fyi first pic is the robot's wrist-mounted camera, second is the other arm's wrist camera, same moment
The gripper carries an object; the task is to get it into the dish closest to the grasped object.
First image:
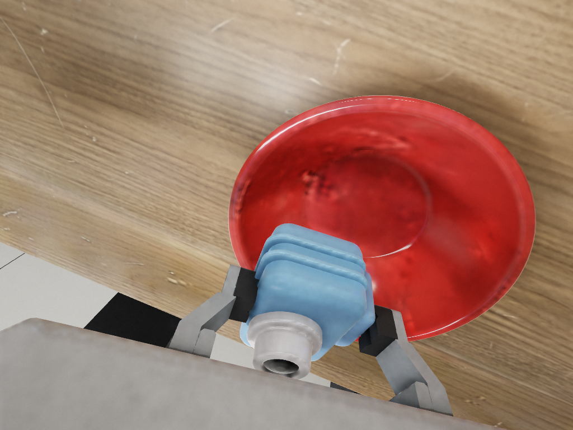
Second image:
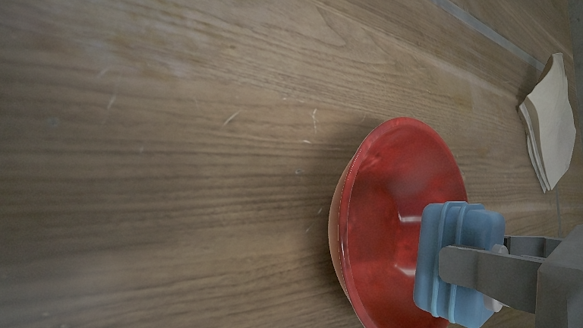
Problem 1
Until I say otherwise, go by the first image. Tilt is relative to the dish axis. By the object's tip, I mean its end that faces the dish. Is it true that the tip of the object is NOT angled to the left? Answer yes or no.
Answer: no

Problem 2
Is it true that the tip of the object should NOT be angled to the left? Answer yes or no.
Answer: yes

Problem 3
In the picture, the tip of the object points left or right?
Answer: left

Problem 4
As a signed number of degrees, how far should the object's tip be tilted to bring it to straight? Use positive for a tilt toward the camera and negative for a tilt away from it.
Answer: -12°

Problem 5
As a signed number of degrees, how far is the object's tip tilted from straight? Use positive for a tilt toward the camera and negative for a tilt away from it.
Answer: +12°

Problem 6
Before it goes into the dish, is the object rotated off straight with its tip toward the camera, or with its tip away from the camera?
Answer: It's rotated with its tip toward the camera.

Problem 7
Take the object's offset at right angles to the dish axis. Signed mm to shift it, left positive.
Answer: -32.1 mm
